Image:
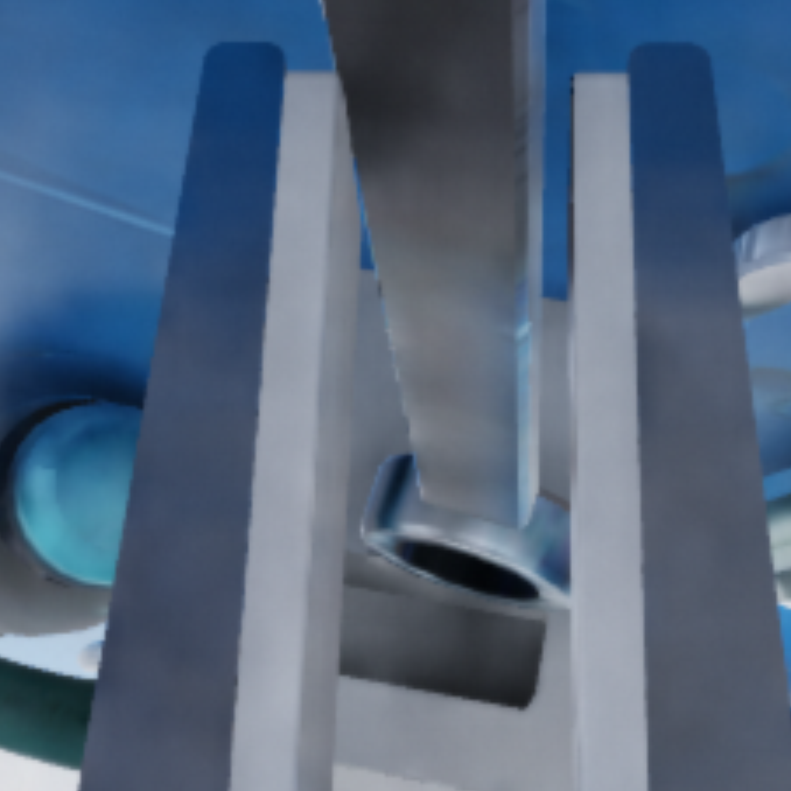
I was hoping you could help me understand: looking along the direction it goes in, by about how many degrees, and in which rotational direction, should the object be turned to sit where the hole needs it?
6° counterclockwise

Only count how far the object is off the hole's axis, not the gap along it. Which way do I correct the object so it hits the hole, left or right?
left

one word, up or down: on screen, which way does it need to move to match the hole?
down

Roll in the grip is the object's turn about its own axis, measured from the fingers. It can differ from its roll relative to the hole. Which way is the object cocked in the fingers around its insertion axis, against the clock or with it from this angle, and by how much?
With the clock, 16°
